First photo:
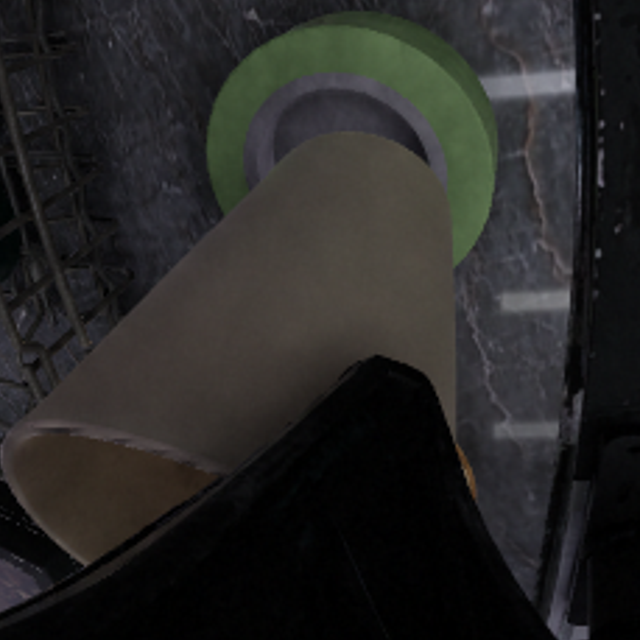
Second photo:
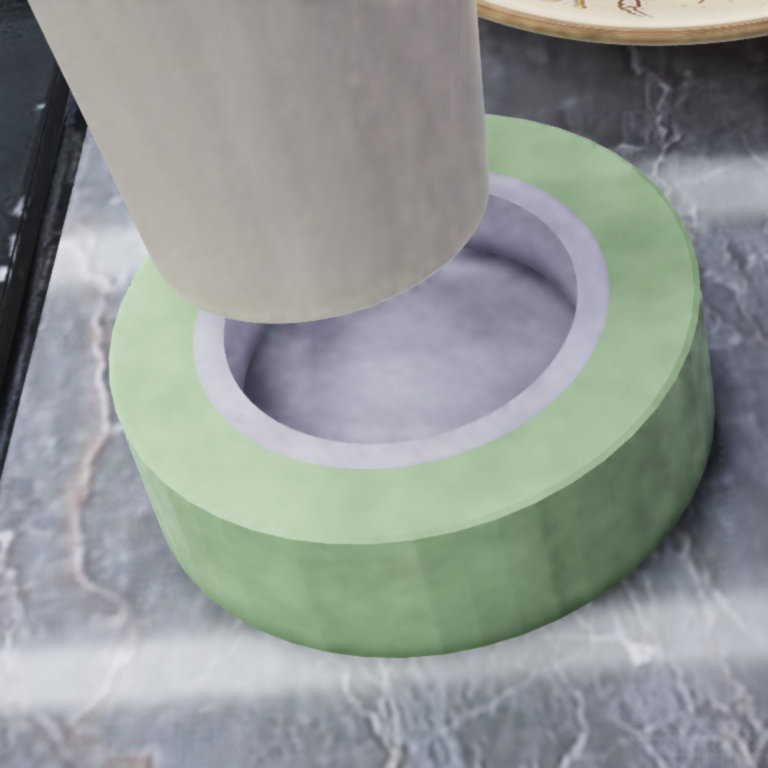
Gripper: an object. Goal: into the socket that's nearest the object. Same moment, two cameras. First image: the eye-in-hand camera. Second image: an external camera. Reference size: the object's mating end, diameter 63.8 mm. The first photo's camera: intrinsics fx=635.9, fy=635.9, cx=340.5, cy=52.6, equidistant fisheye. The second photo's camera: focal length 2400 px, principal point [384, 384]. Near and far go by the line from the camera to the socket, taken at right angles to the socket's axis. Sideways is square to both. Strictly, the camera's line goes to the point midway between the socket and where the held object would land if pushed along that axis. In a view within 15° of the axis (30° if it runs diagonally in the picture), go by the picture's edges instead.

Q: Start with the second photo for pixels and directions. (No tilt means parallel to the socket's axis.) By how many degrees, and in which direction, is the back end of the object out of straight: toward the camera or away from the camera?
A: 7°, away from the camera
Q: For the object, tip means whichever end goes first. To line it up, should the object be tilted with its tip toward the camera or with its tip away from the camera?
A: Tilt it 7° with its tip away from the camera.
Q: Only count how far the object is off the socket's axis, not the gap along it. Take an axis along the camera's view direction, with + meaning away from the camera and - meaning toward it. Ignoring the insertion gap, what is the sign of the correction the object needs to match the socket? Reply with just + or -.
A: -
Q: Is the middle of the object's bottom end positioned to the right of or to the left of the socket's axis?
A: Left
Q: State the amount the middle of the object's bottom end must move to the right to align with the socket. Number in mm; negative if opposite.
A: 9
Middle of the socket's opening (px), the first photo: [341, 175]
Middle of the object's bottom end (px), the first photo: [359, 210]
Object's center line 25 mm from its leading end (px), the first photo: [341, 256]
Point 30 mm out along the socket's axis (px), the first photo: [314, 212]
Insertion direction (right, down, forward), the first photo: [0.28, -0.22, 0.94]
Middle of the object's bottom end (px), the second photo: [322, 222]
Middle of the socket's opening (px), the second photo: [399, 308]
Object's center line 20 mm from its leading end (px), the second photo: [297, 128]
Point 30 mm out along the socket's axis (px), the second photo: [368, 185]
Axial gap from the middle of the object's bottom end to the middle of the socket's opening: 18 mm
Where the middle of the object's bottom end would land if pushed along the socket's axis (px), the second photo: [341, 293]
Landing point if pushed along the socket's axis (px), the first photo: [372, 188]
